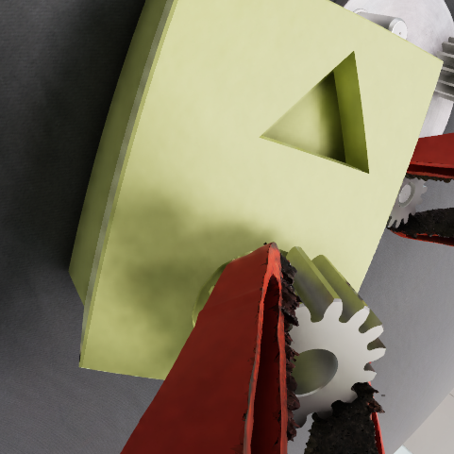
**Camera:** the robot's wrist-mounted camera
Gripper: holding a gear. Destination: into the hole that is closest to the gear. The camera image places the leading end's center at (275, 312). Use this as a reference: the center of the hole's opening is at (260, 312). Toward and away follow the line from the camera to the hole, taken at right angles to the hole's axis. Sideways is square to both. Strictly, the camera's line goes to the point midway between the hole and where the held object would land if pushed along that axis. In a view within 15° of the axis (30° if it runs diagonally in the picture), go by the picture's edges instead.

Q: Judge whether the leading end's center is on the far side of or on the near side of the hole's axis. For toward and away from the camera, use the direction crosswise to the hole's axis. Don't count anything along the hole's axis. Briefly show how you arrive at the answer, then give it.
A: Leading end at (275, 312), hole at (260, 312)
Gap along the axis ≈ 13.5 mm
Pushed straight in, it lands at (260, 290)
Its miss has a component of 18.7 px to the near side
Scale that way ≈ 2.64 px/mm
Offset = 18.7 / 2.64 = 7.1 mm
Answer: Near side

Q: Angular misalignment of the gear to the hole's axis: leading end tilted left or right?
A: Right

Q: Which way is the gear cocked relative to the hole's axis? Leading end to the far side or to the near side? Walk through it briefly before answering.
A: If it were straight, the gear would be seen about 37° from end-on
It's seen about 41° from end-on
Its tail end leans 41 - 37 = 4° to the far side, so its leading end points to the near side
Answer: Near side
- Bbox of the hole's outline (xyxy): [192, 249, 323, 366]
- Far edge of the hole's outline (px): (287, 355)
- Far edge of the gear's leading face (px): (301, 356)
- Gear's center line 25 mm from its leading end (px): (307, 373)
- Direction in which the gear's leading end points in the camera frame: [-0.25, -0.40, 0.88]
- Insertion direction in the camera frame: [-0.27, -0.32, 0.91]
